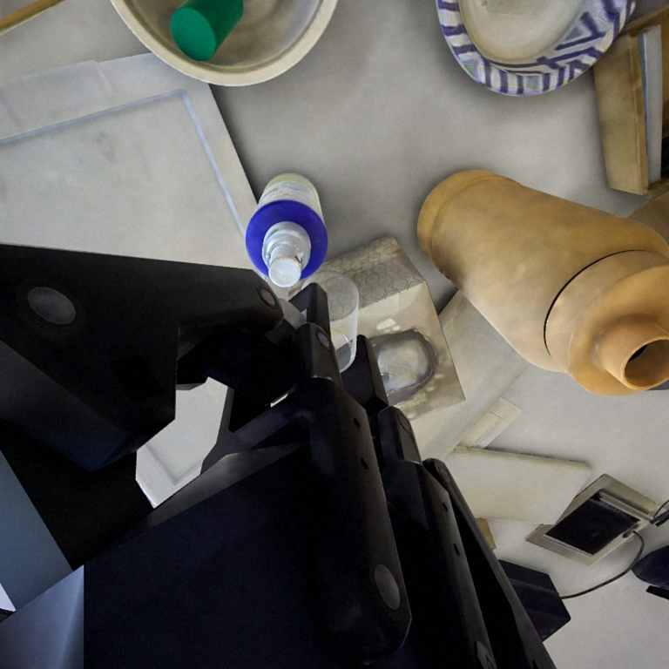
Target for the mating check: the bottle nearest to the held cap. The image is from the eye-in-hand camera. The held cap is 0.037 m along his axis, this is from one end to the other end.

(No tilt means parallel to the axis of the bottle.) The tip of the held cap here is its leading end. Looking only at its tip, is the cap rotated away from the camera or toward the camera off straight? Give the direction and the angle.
Toward the camera, 7°
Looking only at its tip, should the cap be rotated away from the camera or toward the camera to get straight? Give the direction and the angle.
Away from the camera, 7°
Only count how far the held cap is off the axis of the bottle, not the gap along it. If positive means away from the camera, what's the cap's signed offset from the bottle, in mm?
-5.2 mm
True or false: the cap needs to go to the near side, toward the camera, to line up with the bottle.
False
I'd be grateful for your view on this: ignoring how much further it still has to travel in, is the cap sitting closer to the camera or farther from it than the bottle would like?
closer
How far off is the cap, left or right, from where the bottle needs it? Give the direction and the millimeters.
19.3 mm right
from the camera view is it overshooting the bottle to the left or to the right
to the right
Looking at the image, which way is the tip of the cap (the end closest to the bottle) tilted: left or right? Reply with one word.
right
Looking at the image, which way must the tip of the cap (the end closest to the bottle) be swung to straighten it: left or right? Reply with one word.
left
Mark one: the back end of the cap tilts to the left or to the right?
left
